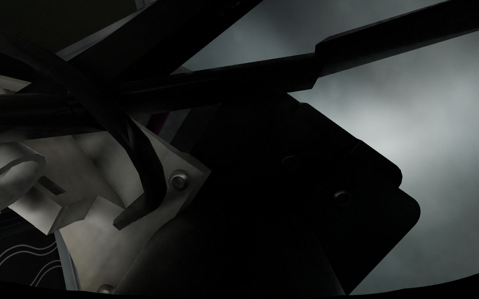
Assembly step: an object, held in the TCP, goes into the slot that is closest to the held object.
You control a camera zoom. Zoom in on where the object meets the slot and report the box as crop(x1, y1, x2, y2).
crop(0, 0, 230, 230)
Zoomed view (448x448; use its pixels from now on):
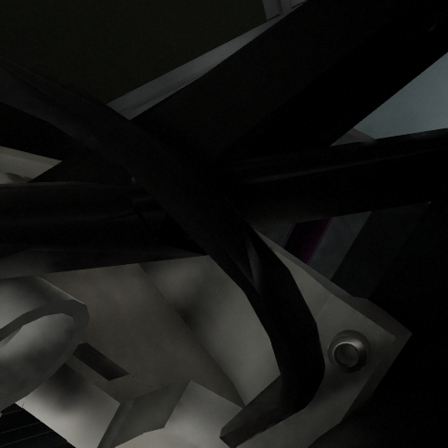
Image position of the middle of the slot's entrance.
[293, 260]
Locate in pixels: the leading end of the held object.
[352, 257]
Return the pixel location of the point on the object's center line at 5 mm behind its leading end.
[362, 264]
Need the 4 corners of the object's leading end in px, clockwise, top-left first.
[388, 178], [406, 185], [321, 323], [296, 330]
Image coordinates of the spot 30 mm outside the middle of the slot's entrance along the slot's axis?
[344, 299]
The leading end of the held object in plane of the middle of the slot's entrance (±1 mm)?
no
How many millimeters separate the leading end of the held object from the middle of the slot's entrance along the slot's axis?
31 mm
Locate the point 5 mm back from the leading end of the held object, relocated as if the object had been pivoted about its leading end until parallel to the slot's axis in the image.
[361, 264]
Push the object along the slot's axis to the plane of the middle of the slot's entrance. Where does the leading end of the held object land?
[293, 214]
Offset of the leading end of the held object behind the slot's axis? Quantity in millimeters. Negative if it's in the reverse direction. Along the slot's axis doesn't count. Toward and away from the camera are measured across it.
-21
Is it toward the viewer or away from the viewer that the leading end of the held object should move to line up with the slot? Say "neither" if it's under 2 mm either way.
away
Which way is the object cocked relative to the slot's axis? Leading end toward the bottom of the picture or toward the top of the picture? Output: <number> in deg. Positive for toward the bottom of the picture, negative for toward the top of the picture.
-1
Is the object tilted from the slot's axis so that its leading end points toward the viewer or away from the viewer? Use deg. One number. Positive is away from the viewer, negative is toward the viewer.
-4
